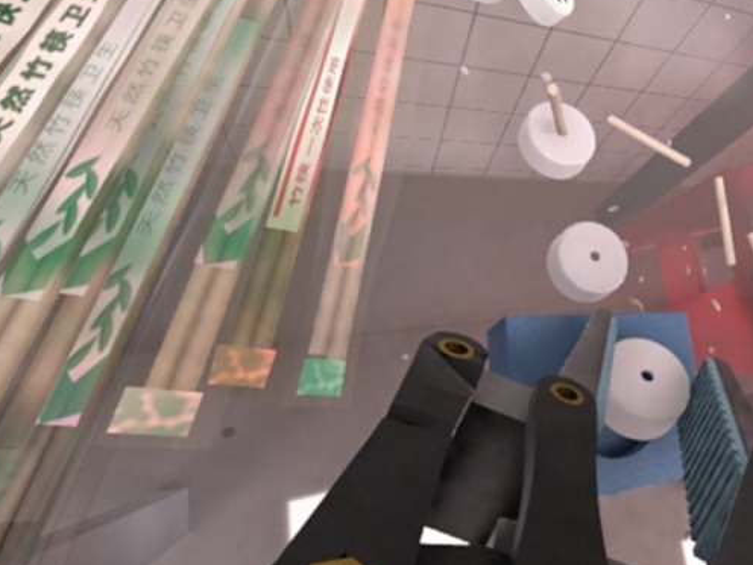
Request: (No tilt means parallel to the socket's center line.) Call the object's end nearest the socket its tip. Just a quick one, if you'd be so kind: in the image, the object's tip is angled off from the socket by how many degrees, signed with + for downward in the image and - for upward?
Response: +25°

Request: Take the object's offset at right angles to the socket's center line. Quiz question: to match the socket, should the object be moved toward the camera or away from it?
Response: Toward it

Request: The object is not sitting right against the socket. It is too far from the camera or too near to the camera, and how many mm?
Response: Too far from the camera, by 3.5 mm.

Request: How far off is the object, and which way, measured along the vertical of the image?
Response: 0.9 mm toward the top

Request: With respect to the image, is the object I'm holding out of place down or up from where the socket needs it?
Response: up
